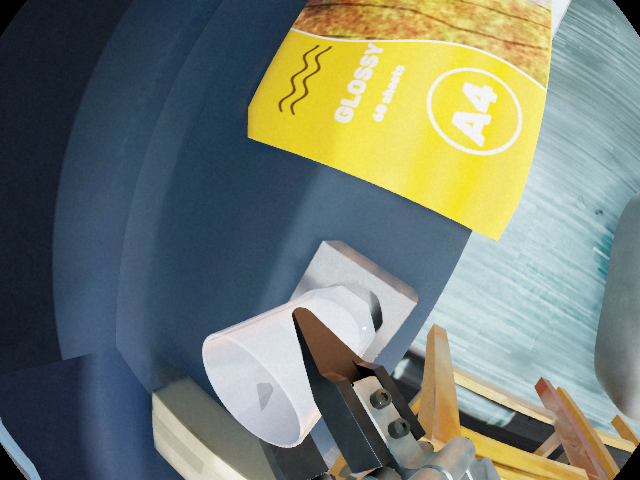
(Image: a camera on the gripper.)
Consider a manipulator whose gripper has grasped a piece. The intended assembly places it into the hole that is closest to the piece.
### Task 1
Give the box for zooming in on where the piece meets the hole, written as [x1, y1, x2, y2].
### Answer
[190, 200, 470, 480]
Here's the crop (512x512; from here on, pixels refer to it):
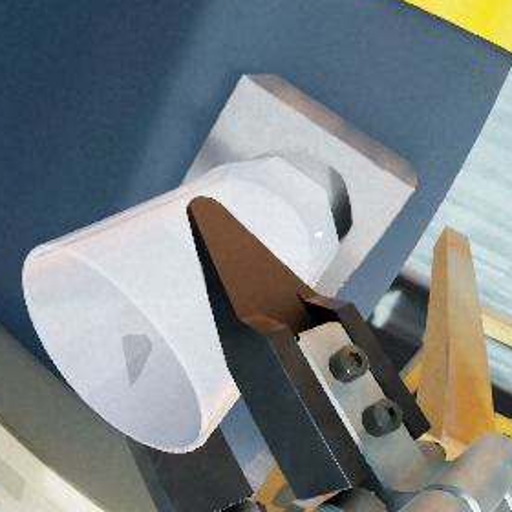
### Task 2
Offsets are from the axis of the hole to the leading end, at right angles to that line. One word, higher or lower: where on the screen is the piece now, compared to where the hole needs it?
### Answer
higher
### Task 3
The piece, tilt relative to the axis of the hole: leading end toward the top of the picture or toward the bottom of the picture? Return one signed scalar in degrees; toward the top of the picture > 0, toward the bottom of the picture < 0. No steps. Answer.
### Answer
10
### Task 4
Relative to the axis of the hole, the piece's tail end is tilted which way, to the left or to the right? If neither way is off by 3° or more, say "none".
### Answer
left
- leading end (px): [275, 219]
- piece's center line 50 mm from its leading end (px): [165, 311]
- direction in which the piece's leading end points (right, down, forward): [0.54, -0.18, 0.82]
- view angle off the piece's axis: 40°
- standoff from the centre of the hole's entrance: 30.1 mm
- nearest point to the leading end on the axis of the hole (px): [259, 236]
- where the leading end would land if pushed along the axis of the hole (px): [303, 195]
